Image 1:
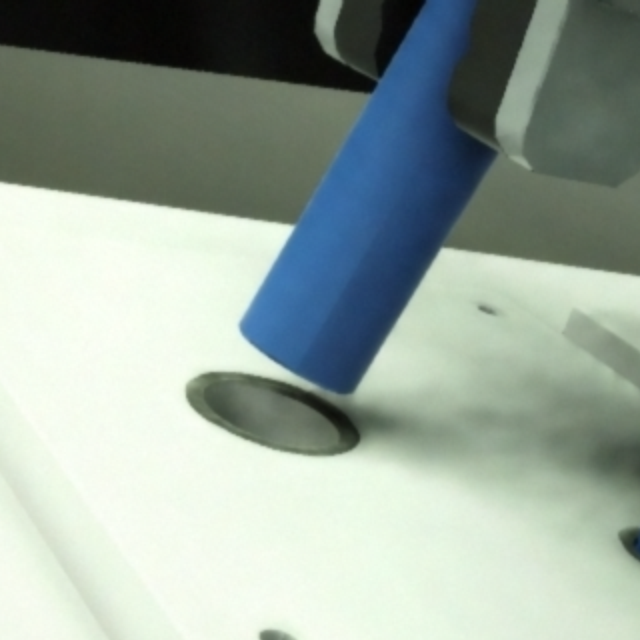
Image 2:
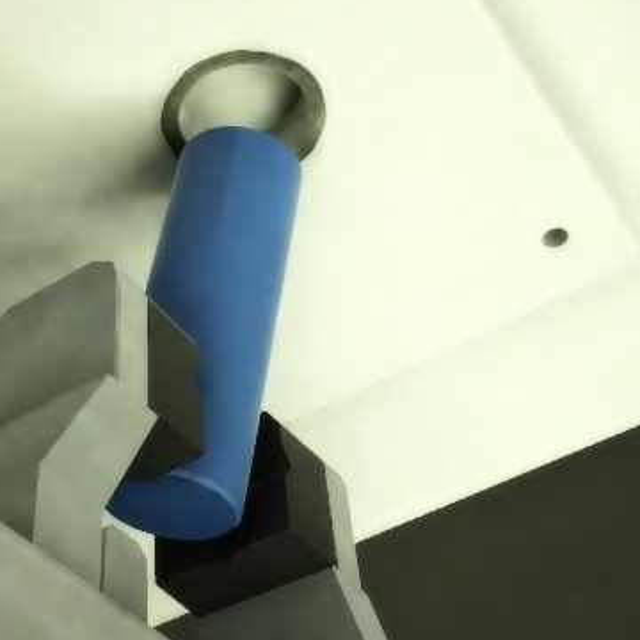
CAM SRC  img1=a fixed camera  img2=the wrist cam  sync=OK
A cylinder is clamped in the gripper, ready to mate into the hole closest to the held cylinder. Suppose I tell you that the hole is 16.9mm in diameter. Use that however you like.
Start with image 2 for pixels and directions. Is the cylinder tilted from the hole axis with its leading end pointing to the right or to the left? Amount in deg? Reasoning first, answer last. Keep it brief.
Leading end at (241, 167)
30 mm back along its center line: (200, 359)
If it were straight, that would be at (257, 336)
The difference has a component of 60.0 px to the left
At about 8.85 px/mm, that's 60.0 / 8.85 = 6.8 mm
Its tail end leans asin(6.8 / 30) = 13° that way, so its leading end points to the right
=> 13 degrees right
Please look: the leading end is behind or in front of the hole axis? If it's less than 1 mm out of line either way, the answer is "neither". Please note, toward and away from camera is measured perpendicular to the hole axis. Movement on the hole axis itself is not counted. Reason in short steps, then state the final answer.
Image 2: leading end at (241, 167), hole at (243, 118)
Image 1: leading end at (294, 361), hole at (272, 412)
Let g be the gap along the axis, d the offset away from image 2's camera, and s the offset to the right in image 2
s ≈ -0.9 mm
In image 2 it looks 6.1 mm out along the axis: 0.6 g + 0.8 d = 6.1
In image 1 it looks 6.6 mm out along the axis: 0.93 g + 0.36 d - 0.03 s = 6.6
Solving: g = 5.8 mm, d = 3.3 mm
=> behind
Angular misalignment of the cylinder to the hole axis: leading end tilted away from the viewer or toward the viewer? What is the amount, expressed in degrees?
8 degrees toward
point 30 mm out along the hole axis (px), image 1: (350, 172)
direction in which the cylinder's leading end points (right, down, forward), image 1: [-0.50, 0.84, 0.20]
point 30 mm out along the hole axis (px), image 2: (260, 278)
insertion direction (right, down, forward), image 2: [-0.03, -0.67, 0.74]
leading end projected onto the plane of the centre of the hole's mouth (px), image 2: (239, 140)
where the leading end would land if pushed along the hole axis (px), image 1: (280, 403)
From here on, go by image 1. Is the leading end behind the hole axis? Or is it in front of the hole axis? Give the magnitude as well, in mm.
3.5 mm behind
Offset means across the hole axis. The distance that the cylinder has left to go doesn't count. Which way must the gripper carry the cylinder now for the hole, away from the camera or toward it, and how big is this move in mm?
Toward the camera, 3.5 mm.
